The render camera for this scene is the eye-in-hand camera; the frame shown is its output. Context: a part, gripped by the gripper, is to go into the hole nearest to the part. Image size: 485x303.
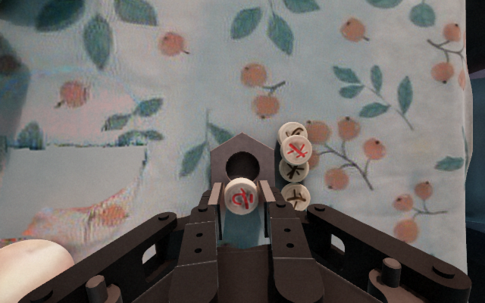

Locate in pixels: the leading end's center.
[241, 193]
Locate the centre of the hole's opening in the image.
[242, 168]
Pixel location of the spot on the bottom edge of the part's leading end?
[241, 208]
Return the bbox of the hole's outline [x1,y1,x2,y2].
[225, 151, 259, 186]
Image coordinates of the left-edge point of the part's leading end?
[224, 193]
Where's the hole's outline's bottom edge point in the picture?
[242, 186]
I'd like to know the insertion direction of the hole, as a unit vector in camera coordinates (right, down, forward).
[-0.01, 0.00, 1.00]
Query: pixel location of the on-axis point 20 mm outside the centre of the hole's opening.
[242, 171]
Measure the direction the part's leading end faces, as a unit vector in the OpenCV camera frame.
[-0.02, -0.21, 0.98]
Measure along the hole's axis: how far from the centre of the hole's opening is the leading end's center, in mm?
Hard to tell from nearly end-on: probably 1 to 19 mm. A look from the side would settle it.
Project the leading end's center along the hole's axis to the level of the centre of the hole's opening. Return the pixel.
[241, 191]
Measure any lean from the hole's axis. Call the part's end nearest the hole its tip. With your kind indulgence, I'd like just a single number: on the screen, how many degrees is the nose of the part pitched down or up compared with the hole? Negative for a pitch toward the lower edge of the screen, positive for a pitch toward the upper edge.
+12°
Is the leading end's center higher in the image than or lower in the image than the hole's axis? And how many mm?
lower, 17.5 mm
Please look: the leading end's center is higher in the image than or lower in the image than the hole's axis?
lower
